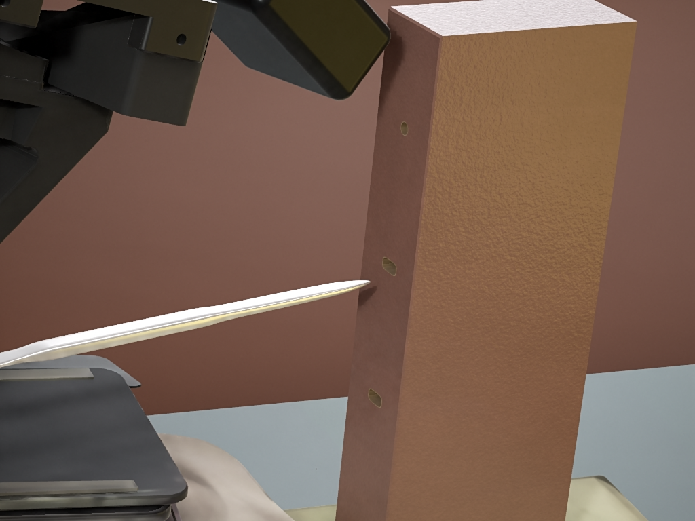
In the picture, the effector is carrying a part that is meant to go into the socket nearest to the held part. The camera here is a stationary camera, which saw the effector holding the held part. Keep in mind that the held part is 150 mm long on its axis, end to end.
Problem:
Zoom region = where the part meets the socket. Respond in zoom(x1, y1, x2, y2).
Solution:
zoom(280, 210, 420, 350)
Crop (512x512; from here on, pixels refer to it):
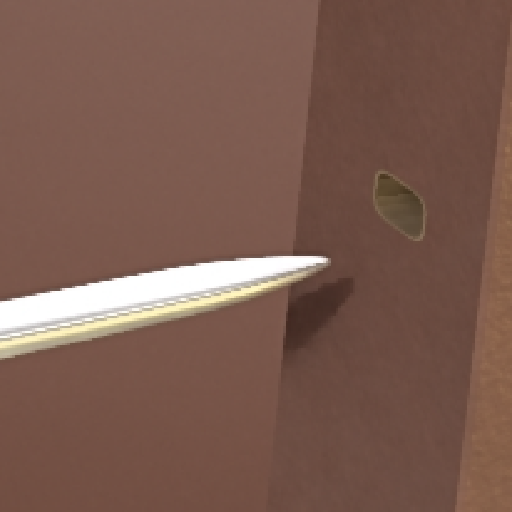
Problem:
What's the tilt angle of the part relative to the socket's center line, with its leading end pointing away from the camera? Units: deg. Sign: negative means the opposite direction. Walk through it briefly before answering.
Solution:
Leading end at (326, 260)
20 mm back along its center line: (99, 309)
If it were straight, that would be at (79, 293)
The difference has a component of 15.9 px toward the camera
At about 6.82 px/mm, that's 15.9 / 6.82 = 2.3 mm
Its tail end leans asin(2.3 / 20) = 7° that way, so its leading end points away from the camera
Answer: 7
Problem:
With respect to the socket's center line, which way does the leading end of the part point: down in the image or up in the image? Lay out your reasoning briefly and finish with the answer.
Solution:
Leading end at (326, 260)
20 mm back along its center line: (99, 309)
If it were straight, that would be at (79, 293)
The difference has a component of 18.2 px down in the image
At about 14.4 px/mm, that's 18.2 / 14.4 = 1.3 mm
Its tail end leans asin(1.3 / 20) = 4° that way, so its leading end points up in the image
Answer: Up
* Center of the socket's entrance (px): (399, 205)
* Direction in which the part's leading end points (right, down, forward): [0.79, -0.16, 0.59]
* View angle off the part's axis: 54 degrees
